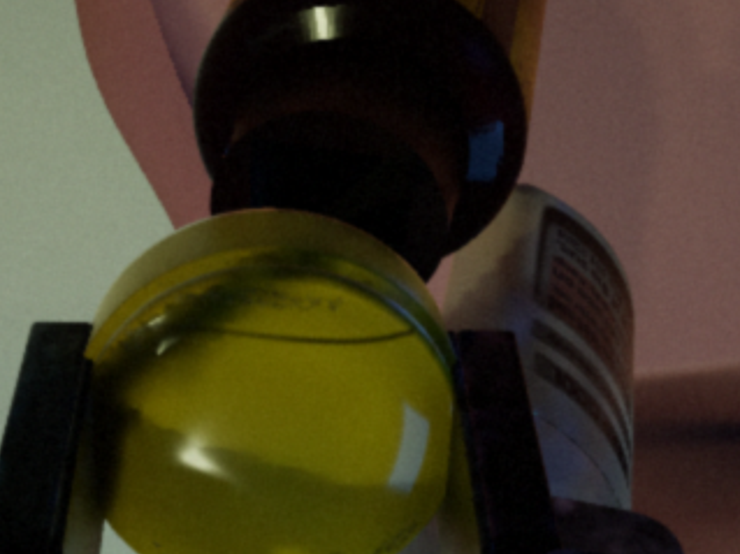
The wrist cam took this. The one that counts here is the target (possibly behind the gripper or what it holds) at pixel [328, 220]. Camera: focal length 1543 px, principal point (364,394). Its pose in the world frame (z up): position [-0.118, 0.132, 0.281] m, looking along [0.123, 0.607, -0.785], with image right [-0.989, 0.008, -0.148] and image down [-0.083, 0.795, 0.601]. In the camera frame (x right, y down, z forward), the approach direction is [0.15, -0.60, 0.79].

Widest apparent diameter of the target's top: 242 px
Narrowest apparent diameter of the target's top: 205 px
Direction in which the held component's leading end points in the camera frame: [-0.07, -0.51, 0.86]
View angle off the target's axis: 32 degrees
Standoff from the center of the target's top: 4.0 cm
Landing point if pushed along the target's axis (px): (329,195)
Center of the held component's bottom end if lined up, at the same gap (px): (268,404)
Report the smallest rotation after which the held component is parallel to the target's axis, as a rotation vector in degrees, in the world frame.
[-7, 12, 0]
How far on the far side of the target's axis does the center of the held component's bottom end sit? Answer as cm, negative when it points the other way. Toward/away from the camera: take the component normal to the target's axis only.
-0.4
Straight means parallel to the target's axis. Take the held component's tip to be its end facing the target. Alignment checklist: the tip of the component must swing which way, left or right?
right
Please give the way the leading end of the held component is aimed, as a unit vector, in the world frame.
[0.22, 0.12, -0.97]
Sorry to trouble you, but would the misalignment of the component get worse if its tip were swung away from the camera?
Yes
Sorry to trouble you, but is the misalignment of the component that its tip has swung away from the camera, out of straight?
Yes
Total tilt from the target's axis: 14 degrees
